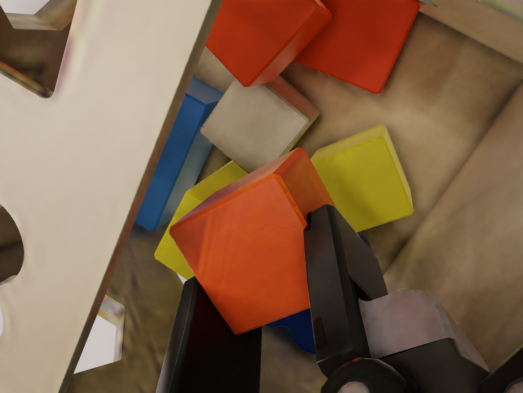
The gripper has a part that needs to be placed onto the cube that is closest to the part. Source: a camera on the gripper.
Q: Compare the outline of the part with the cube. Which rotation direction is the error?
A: Counterclockwise
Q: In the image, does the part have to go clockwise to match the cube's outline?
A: Yes.
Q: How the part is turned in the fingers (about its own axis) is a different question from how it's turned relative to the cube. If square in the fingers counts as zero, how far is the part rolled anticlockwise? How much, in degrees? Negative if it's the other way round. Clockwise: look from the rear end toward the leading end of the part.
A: -4
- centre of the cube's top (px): (357, 190)
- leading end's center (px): (282, 216)
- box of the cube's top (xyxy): [301, 134, 415, 240]
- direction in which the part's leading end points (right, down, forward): [0.26, -0.29, 0.92]
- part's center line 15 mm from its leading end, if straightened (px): (268, 238)
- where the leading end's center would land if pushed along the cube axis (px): (307, 177)
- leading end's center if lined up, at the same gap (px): (347, 233)
